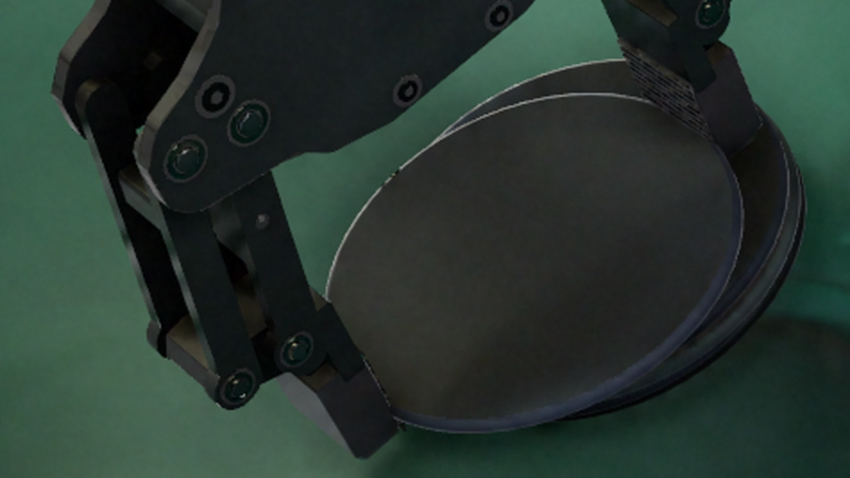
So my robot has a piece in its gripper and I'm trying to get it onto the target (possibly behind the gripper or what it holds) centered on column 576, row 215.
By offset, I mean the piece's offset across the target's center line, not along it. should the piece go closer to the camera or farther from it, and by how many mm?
farther from the camera, 9.5 mm
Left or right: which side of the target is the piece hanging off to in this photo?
left
